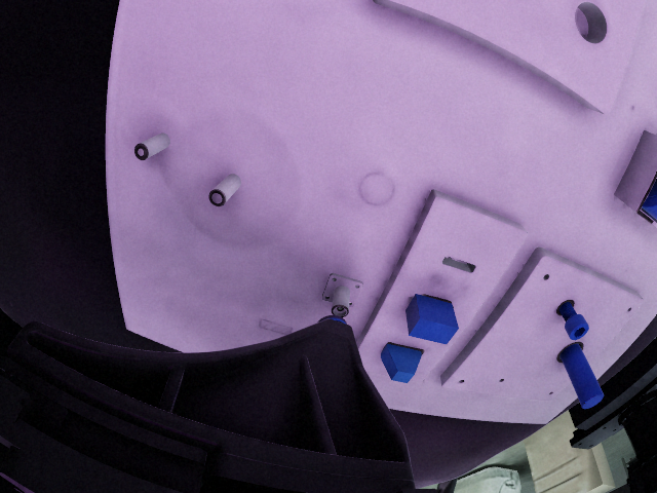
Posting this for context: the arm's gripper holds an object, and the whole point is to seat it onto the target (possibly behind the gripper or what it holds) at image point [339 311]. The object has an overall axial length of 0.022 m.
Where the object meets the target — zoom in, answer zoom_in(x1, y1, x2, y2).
zoom_in(290, 270, 400, 380)
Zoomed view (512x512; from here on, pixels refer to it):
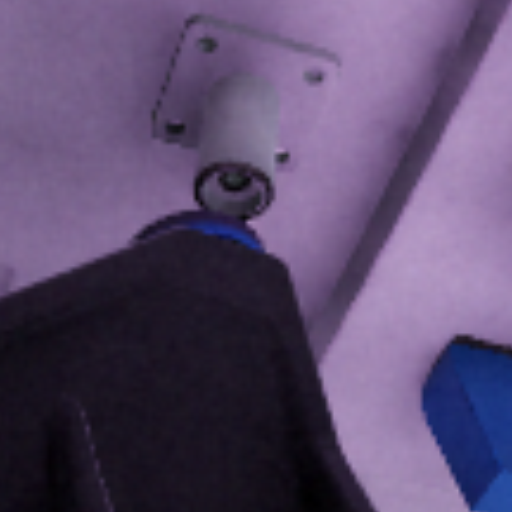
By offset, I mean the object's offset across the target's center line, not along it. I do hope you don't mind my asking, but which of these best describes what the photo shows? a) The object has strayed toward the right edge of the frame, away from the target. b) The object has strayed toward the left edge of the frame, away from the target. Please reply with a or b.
b
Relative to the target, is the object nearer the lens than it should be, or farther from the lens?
Farther
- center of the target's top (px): [233, 194]
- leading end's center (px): [193, 258]
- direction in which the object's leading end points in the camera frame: [-0.08, -0.52, 0.85]
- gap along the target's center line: 7 mm
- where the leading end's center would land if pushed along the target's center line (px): [199, 212]
